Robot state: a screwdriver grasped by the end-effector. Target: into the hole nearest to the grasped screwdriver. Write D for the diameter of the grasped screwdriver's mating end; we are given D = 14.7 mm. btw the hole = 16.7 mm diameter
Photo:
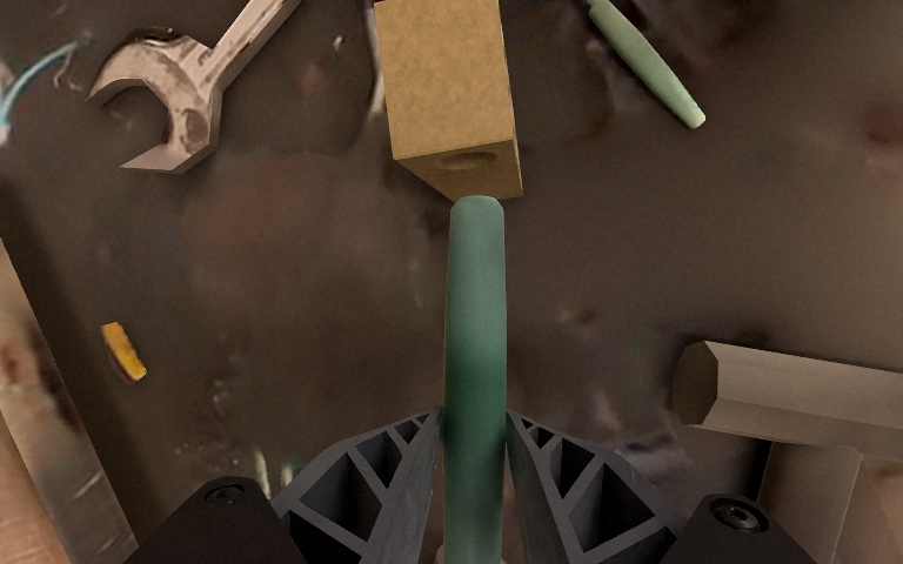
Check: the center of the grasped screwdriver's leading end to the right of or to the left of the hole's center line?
right
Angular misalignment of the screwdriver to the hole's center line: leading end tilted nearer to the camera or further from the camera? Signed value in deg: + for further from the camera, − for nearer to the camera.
8
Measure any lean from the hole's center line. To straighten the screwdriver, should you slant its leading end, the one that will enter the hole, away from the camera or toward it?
toward
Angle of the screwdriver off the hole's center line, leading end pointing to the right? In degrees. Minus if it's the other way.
8
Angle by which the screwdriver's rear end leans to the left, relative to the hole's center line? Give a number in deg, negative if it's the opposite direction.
8
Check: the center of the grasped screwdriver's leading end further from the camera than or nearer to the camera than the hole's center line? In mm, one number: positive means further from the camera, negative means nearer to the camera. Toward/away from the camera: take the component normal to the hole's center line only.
1.6
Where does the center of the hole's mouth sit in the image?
(465, 161)
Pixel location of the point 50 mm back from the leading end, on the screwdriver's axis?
(473, 388)
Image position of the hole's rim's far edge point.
(466, 168)
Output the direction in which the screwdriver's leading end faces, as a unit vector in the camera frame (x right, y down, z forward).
[0.02, -1.00, 0.09]
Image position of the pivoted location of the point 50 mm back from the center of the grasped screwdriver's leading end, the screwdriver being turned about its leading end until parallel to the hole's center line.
(499, 382)
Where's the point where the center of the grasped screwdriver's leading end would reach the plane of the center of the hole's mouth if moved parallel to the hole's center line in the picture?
(473, 161)
